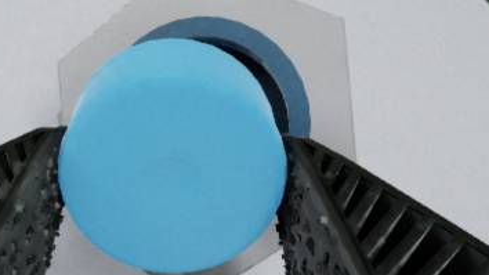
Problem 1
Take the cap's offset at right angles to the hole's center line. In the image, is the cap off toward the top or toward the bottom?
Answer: Bottom

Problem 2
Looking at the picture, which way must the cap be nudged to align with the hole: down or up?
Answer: Up

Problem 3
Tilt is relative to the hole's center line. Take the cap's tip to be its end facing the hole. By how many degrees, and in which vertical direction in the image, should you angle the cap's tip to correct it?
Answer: 24° down

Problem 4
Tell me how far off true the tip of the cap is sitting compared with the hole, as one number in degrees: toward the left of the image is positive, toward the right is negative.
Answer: 11°

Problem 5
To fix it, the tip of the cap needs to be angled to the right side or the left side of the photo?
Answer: It needs to be angled to the right side.

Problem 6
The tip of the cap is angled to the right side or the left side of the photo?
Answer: It is angled to the left side.
